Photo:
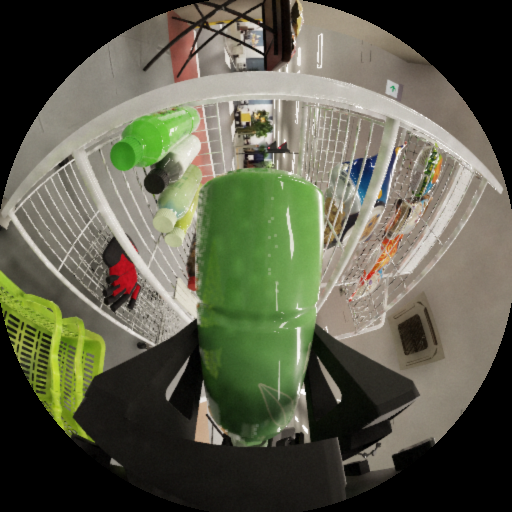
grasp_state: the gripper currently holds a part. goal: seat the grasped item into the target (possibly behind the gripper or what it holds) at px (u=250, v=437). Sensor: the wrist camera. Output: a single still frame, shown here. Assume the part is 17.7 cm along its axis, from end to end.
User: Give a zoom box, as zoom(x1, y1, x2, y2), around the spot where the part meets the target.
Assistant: zoom(170, 350, 330, 510)
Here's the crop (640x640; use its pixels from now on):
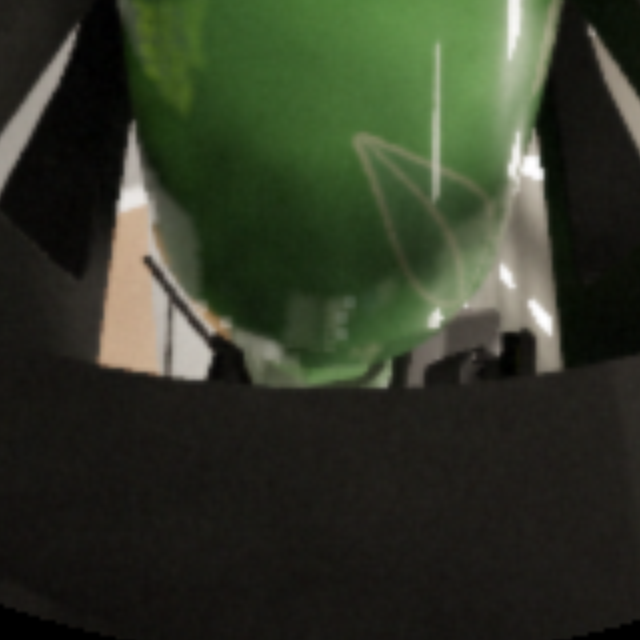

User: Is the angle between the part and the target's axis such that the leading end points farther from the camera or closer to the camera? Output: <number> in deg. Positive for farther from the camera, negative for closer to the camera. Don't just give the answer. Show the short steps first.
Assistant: Leading end at [321, 334]
50 mm back along its center line: [328, 200]
If it were straight, that would be at [303, 169]
The difference has a component of 29.4 px closer to the camera
At about 3.43 px/mm, that's 29.4 / 3.43 = 8.6 mm
Its tail end leans asin(8.6 / 50) = 10° that way, so its leading end points farther from the camera
=> 10

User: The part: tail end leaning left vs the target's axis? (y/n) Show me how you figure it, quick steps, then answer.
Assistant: Leading end at [321, 334]
50 mm back along its center line: [328, 200]
If it were straight, that would be at [303, 169]
The difference has a component of 21.0 px right
At about 5.97 px/mm, that's 21.0 / 5.97 = 3.5 mm
Its tail end leans asin(3.5 / 50) = 4° that way, so its leading end points left
=> No
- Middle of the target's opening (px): [321, 349]
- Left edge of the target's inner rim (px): [253, 352]
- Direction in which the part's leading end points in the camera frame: [-0.04, 1.00, 0.07]
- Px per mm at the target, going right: 4.9
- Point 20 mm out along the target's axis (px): [315, 295]
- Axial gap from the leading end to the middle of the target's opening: 5.8 mm
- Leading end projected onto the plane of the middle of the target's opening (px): [323, 349]
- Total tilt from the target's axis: 11 degrees
